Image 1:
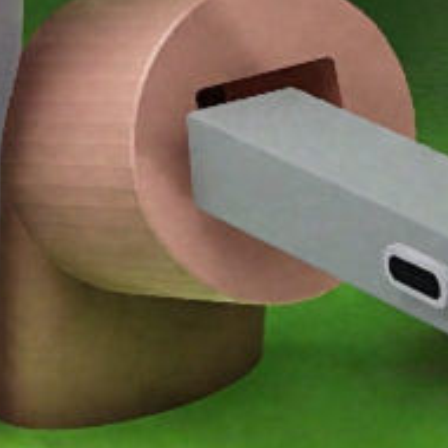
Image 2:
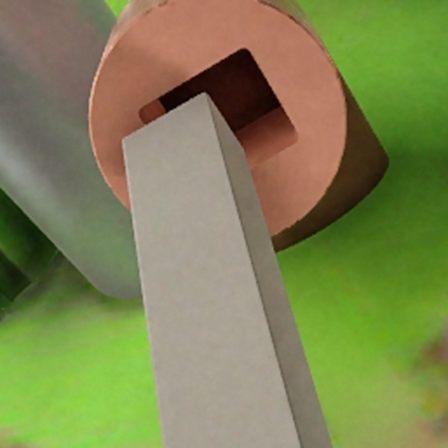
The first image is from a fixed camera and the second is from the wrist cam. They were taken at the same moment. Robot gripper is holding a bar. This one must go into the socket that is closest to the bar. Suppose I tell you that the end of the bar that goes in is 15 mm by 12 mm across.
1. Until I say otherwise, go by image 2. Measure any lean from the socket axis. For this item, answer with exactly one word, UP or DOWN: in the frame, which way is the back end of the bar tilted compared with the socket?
DOWN
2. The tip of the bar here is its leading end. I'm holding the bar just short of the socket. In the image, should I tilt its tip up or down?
Down
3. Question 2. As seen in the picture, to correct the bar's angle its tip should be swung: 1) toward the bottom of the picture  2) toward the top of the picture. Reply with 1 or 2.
1
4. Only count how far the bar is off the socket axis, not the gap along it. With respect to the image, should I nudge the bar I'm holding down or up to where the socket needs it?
up
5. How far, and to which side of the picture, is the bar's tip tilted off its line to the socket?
5° to the left
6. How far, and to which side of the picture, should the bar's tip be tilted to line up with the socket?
5° to the right
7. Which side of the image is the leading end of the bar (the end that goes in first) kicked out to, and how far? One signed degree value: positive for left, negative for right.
5°
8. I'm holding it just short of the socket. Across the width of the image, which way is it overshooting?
To the left.
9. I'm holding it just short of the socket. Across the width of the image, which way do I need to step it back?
To the right.
